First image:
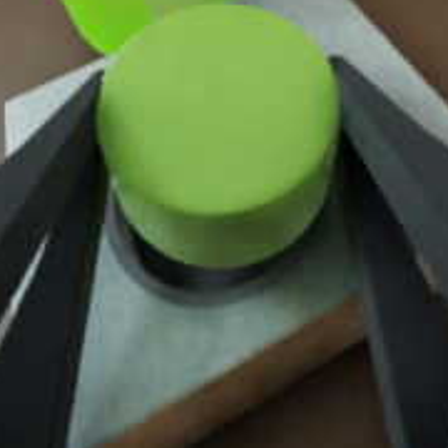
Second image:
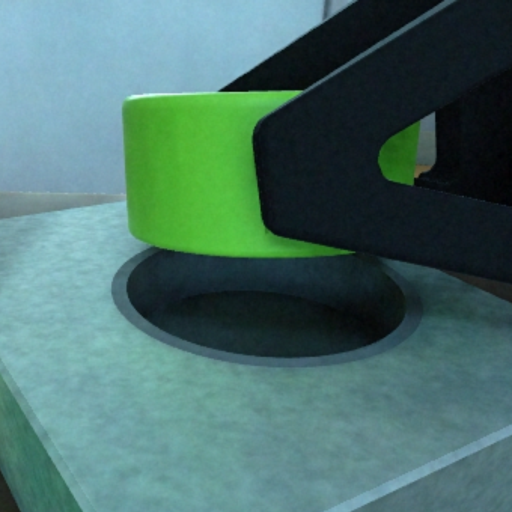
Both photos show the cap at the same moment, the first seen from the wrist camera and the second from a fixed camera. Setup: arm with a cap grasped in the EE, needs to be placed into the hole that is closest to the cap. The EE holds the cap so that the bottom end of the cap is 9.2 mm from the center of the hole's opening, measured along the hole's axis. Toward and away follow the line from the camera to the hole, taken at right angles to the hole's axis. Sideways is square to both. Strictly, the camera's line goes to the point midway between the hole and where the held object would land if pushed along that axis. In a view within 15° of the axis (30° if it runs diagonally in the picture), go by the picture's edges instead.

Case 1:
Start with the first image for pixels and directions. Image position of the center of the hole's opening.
[213, 168]
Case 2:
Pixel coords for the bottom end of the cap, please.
[222, 147]
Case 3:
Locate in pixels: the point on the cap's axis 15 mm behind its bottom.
[218, 107]
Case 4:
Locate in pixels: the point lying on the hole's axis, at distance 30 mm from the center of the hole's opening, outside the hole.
[179, 94]
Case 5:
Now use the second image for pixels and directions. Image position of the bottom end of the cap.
[264, 228]
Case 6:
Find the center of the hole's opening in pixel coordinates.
[264, 285]
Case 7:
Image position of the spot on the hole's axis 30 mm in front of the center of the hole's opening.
[281, 108]
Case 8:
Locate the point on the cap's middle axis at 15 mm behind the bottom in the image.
[267, 139]
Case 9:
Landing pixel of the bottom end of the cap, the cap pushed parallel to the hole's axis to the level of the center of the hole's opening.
[260, 276]
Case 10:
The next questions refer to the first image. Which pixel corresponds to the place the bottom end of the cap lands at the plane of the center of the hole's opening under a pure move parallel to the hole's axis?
[230, 167]
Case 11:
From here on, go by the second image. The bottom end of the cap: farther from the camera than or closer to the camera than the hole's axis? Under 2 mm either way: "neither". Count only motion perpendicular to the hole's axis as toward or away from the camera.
farther
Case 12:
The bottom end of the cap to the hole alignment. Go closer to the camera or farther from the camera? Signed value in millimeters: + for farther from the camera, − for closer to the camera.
-4
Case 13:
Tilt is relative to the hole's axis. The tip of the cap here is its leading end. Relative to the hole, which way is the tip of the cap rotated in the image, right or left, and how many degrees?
Right, 4 degrees
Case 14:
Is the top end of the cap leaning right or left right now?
Left
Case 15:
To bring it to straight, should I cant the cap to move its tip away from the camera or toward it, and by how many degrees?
Tip away from the camera, 9°
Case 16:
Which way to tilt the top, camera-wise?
Toward the camera.
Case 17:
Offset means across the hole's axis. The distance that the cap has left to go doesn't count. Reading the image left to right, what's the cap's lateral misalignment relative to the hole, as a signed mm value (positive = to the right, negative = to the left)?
-1 mm
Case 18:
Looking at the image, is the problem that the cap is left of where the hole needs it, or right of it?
It's left of it.
